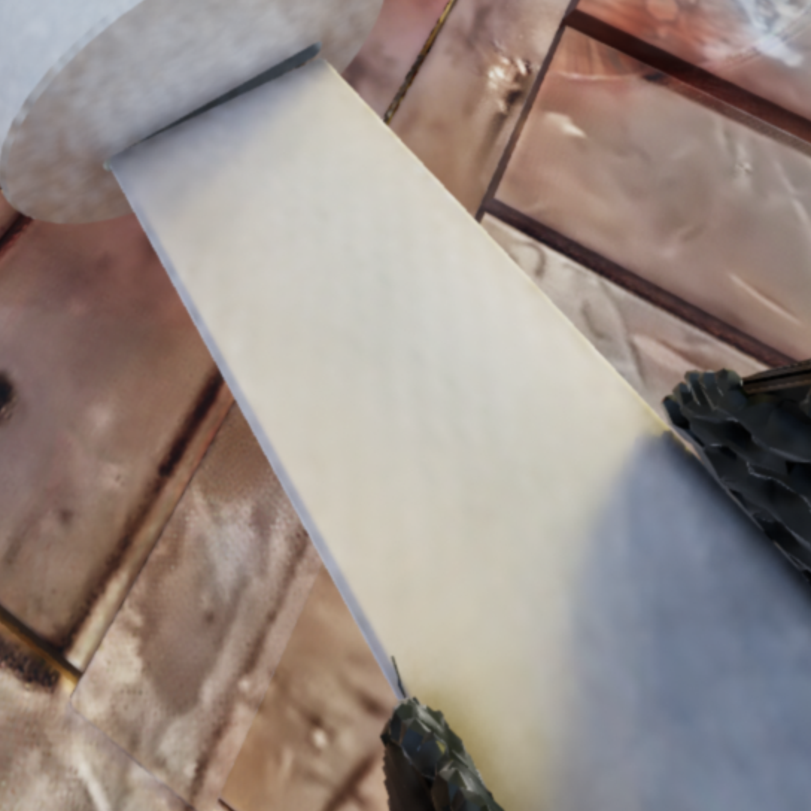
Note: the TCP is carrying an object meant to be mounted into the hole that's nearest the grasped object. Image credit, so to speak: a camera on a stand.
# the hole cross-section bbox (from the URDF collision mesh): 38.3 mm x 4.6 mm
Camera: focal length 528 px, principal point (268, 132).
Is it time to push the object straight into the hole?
No. Swing the object's rear end 11° away from the camera, pivoting on its leading end. Turn it 5° counterclockwise, as seen from its rear end. Shift the object 0.7 mm away from the camera. Then slide it straight in.
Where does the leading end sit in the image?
(223, 108)
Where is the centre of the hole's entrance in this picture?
(219, 103)
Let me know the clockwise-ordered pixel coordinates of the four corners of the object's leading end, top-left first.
(107, 156), (322, 54), (320, 67), (112, 167)
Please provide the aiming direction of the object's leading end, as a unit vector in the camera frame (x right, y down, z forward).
[-0.54, -0.69, 0.48]
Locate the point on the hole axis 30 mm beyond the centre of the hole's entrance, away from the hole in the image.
(336, 273)
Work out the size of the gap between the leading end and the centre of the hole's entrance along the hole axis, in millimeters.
1.2
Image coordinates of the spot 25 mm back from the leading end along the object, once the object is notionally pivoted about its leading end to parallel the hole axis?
(320, 248)
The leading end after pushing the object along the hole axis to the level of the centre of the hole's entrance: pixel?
(219, 101)
